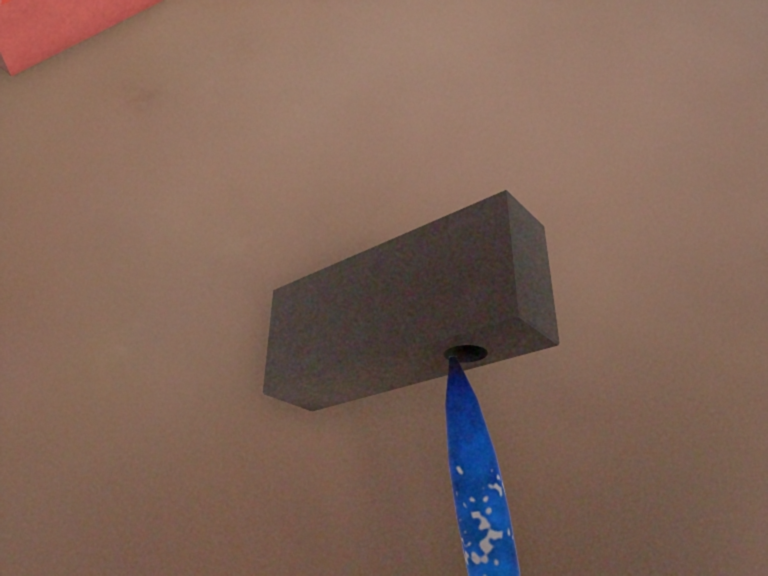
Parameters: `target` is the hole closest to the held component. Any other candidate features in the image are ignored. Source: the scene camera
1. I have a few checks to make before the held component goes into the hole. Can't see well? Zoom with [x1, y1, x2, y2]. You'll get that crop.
[330, 310, 560, 540]
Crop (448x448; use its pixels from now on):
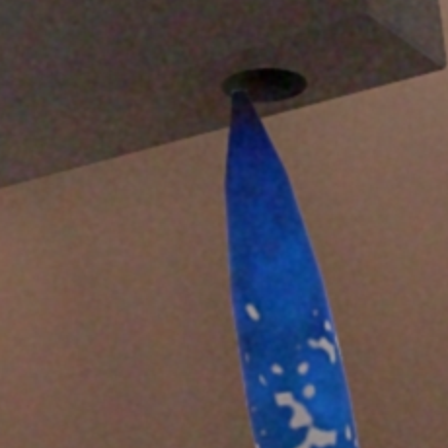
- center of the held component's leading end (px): [238, 90]
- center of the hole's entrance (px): [264, 85]
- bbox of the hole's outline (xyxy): [220, 68, 307, 102]
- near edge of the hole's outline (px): [263, 68]
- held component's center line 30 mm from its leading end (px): [290, 361]
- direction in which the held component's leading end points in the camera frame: [-0.16, -0.96, 0.24]
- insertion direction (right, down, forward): [0.01, -0.88, 0.48]
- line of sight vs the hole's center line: 67.0 deg
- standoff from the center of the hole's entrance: 1.7 mm
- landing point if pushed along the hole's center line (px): [238, 76]
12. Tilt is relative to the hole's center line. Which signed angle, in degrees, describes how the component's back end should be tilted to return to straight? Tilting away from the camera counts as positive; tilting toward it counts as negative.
-15.9°
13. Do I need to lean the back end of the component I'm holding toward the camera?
Yes.
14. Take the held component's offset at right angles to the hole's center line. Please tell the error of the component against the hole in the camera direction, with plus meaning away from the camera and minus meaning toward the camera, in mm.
-2.9 mm
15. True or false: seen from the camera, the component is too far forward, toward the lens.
True
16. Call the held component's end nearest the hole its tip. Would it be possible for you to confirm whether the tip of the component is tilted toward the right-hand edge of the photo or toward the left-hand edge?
It is tilted toward the left-hand edge.
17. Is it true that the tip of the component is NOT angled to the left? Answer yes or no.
no
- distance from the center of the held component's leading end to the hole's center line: 4.1 mm
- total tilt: 17.7 deg
